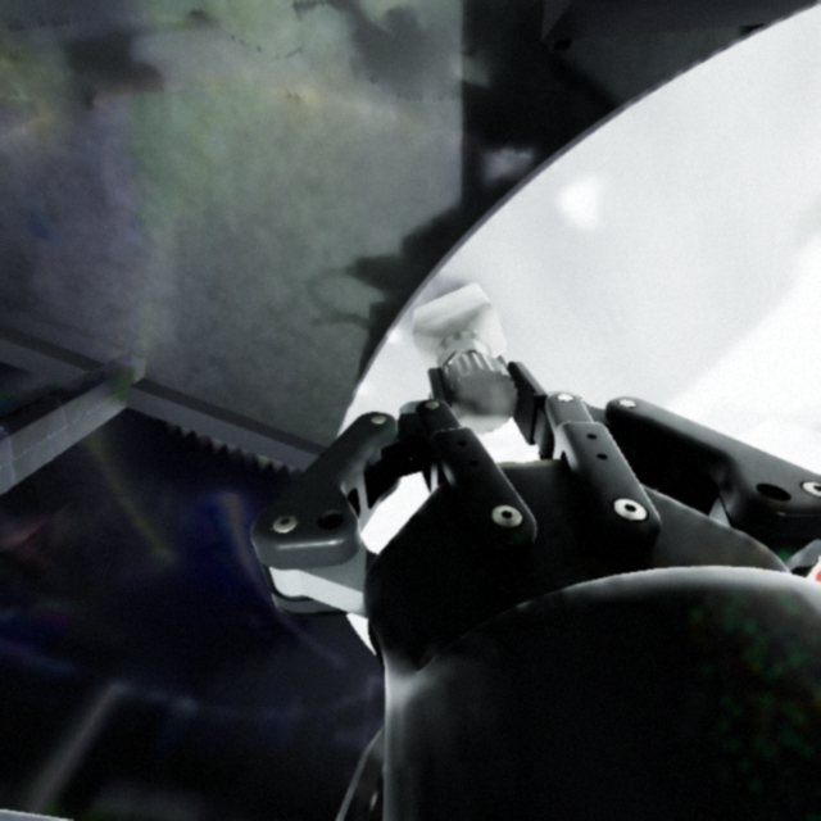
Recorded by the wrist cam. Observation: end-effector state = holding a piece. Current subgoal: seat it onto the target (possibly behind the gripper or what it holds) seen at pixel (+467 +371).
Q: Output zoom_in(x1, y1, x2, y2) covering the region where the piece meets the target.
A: zoom_in(390, 290, 530, 430)
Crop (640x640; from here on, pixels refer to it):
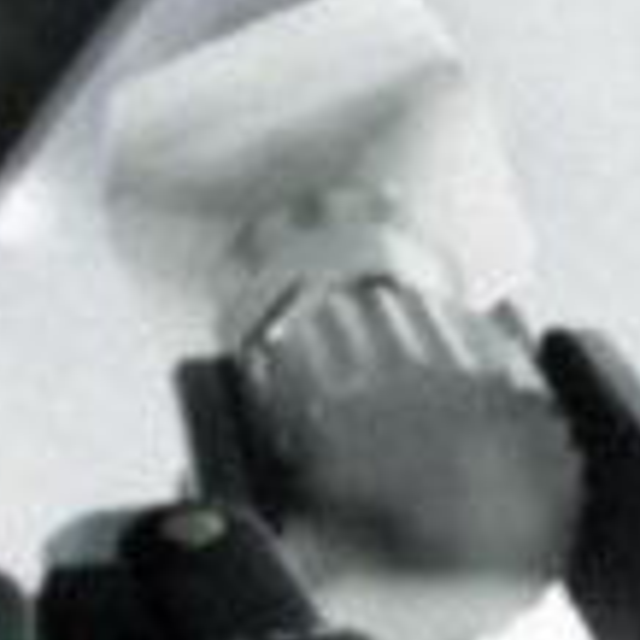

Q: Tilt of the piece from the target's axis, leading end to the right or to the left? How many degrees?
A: Left, 3.9°

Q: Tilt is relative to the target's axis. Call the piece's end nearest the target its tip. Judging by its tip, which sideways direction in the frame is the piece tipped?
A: Left

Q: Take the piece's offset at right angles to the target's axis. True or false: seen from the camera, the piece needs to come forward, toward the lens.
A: False

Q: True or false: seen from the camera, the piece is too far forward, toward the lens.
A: True

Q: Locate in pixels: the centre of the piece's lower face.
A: (379, 437)

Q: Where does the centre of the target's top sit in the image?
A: (355, 372)

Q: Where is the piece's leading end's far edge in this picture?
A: (417, 569)

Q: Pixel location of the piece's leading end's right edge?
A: (537, 385)

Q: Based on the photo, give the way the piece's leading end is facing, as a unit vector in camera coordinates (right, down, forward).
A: [-0.04, -0.48, 0.88]

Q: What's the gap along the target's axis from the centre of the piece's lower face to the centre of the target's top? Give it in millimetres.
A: 26.8 mm

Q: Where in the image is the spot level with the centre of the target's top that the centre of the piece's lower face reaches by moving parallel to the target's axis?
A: (350, 337)

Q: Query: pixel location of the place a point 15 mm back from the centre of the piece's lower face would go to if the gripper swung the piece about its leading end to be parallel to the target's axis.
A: (399, 506)

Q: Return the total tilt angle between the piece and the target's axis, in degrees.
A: 3.9°
